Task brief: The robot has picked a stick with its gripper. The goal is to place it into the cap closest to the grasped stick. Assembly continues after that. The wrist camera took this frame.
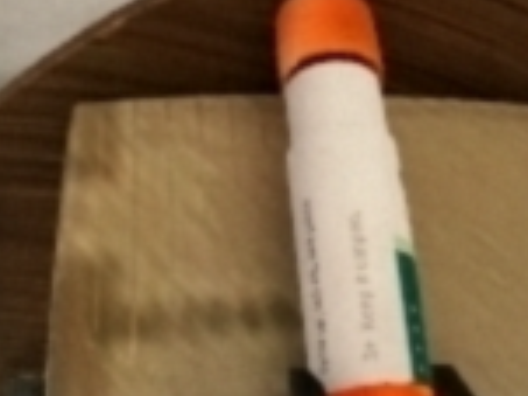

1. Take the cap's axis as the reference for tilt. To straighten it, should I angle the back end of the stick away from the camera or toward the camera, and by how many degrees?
Toward the camera, 6 degrees
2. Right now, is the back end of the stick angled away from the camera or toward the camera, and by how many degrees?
Away from the camera, 6 degrees
